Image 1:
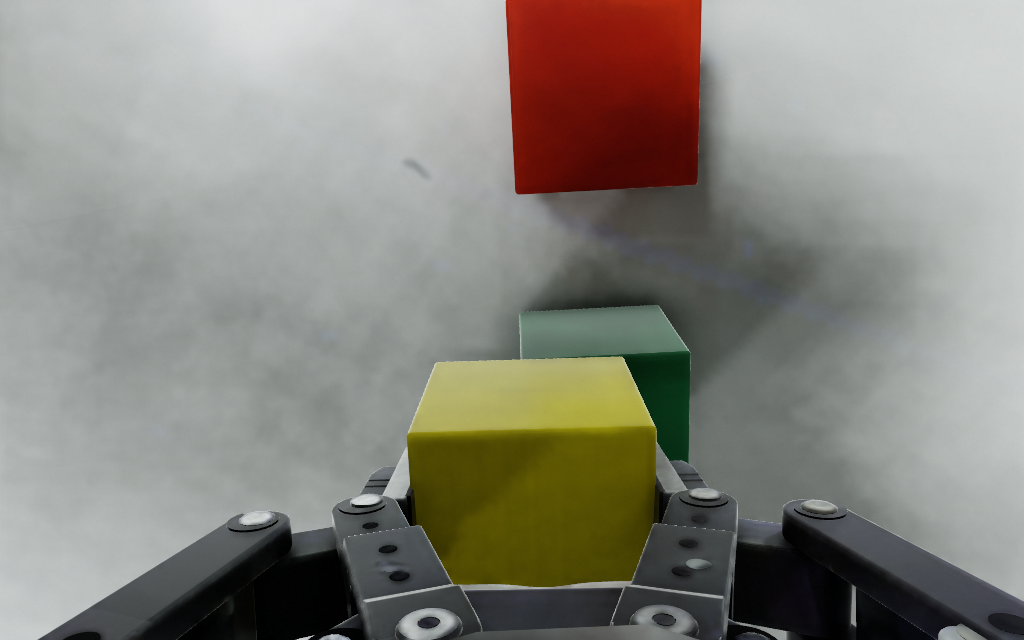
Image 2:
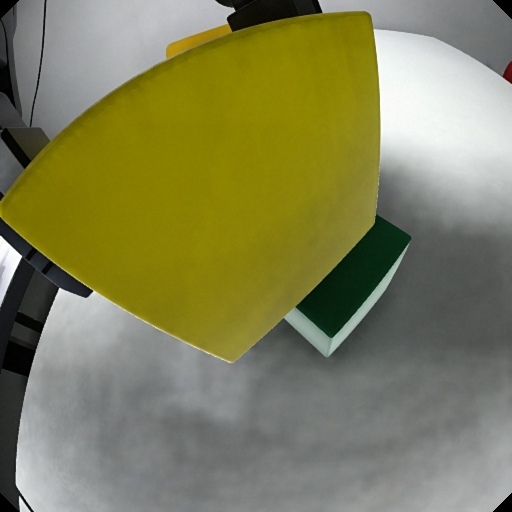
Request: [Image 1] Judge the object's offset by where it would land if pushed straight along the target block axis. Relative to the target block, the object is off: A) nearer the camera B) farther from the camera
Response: A
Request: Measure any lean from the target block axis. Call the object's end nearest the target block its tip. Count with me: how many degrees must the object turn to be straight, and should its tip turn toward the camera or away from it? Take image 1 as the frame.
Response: 4 degrees, toward the camera.
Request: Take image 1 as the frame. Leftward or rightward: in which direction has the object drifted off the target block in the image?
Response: Leftward
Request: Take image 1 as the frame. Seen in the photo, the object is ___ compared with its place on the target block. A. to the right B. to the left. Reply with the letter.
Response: B
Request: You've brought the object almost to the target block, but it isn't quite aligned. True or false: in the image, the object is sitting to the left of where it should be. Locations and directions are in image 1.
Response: True
